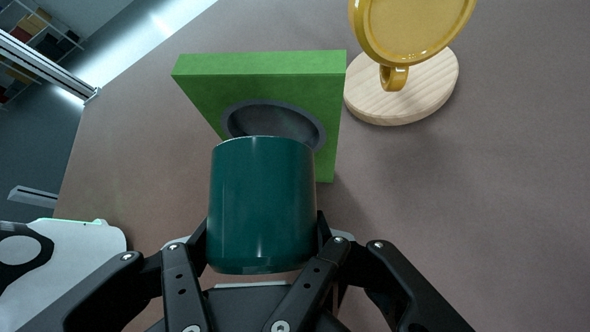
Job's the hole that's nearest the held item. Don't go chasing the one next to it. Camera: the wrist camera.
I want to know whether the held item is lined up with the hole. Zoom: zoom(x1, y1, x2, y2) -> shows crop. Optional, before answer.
zoom(120, 0, 410, 290)
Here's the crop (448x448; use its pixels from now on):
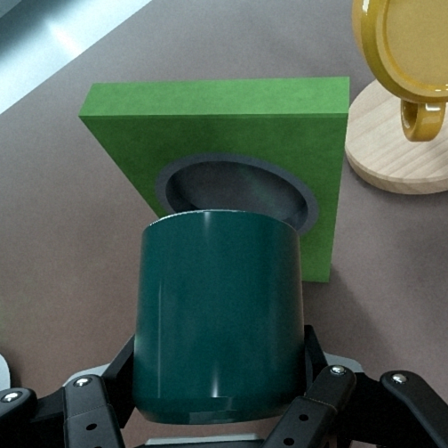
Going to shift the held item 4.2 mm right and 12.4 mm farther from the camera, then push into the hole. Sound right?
No. Tilt the held item's rear end 9.8° left and 5.3° closer to the camera, pivoting on its leading end. Then make that move, and slide it straight in.
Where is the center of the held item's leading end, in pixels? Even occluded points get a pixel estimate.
(222, 241)
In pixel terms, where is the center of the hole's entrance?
(237, 208)
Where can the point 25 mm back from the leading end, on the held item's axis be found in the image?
(222, 293)
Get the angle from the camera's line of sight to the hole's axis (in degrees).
58.9
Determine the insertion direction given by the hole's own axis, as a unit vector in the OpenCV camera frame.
[0.11, -0.91, 0.41]
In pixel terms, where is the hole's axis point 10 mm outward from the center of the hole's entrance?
(234, 224)
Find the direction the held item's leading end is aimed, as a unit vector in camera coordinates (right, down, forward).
[-0.04, -0.96, 0.29]
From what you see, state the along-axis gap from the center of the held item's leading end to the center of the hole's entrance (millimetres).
26.7
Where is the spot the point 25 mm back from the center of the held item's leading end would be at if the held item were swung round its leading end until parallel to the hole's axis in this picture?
(213, 291)
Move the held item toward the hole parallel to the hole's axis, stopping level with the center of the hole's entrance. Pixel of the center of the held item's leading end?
(231, 194)
